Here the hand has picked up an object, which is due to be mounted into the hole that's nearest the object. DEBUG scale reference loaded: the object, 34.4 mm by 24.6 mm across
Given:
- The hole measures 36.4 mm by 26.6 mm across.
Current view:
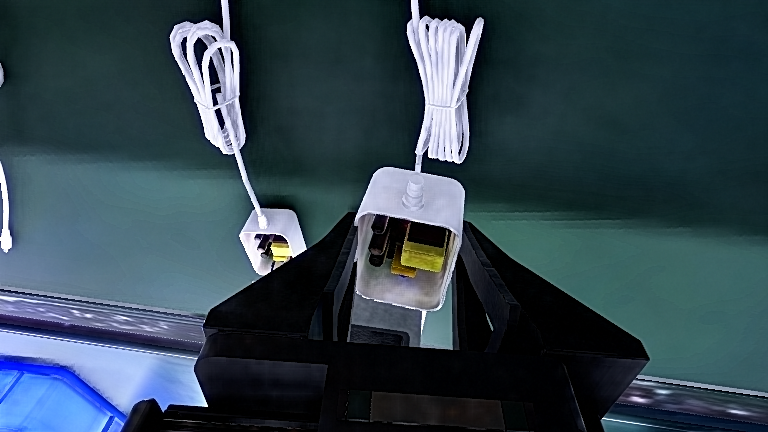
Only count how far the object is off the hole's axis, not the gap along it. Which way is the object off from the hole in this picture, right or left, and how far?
Right, 10.6 mm
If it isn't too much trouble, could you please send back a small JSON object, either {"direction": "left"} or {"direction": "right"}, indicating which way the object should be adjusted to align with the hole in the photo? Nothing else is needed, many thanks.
{"direction": "left"}
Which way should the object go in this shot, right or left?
It should go left.
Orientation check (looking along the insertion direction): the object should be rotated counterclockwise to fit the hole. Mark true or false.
True
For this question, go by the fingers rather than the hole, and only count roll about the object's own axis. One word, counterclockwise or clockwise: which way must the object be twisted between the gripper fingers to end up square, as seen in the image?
counterclockwise
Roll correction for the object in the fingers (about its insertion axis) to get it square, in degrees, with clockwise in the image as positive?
-9.3°
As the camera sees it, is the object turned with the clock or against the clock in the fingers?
with
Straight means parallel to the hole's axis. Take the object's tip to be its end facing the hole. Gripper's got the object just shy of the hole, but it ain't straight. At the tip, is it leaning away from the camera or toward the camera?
Away
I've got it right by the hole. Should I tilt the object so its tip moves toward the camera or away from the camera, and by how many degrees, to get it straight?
Tip toward the camera, 1.9°
